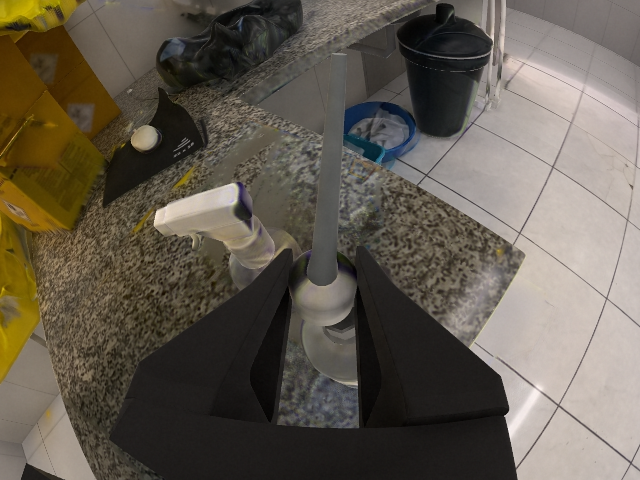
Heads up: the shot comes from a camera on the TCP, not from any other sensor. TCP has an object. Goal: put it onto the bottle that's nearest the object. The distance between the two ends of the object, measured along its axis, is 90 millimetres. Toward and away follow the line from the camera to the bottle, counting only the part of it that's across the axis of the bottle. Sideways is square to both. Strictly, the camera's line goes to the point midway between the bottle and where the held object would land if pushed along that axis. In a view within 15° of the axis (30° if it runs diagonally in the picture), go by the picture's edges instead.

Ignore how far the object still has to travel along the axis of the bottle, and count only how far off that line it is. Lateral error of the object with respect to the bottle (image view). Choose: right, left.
Left

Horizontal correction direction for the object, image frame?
right

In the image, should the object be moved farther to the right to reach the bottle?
Yes

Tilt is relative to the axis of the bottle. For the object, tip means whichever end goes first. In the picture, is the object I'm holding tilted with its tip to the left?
Yes

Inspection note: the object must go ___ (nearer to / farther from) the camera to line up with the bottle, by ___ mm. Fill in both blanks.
Nearer to, 4 mm
